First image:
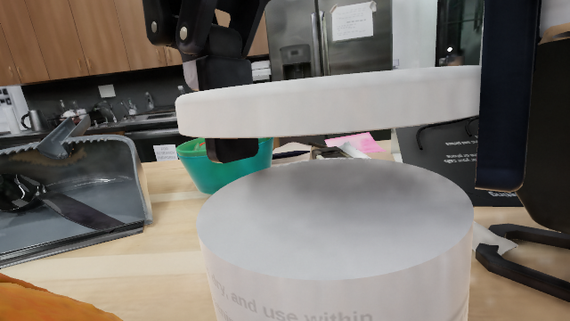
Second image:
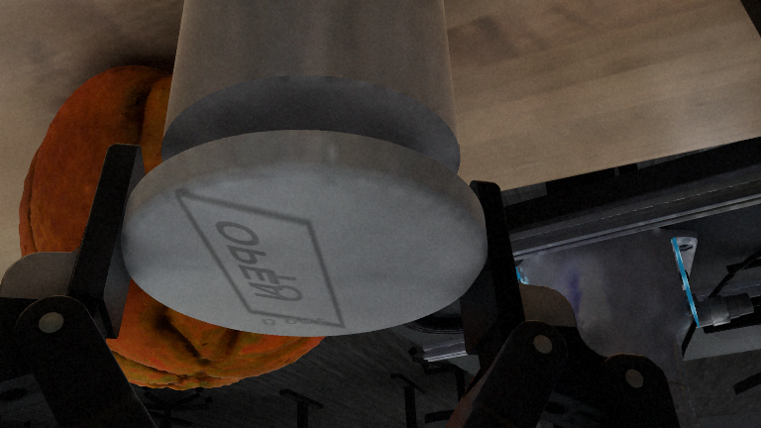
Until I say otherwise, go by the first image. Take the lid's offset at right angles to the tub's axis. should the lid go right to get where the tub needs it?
no
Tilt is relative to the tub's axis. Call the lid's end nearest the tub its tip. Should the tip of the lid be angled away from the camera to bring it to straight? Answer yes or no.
yes
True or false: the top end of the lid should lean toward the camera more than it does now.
True
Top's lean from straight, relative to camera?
4° away from the camera.
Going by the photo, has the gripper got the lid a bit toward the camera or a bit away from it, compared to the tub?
A bit away from the camera, 5 mm.
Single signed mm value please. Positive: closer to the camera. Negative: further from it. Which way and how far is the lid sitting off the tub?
-5
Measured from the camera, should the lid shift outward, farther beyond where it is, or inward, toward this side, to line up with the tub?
Inward
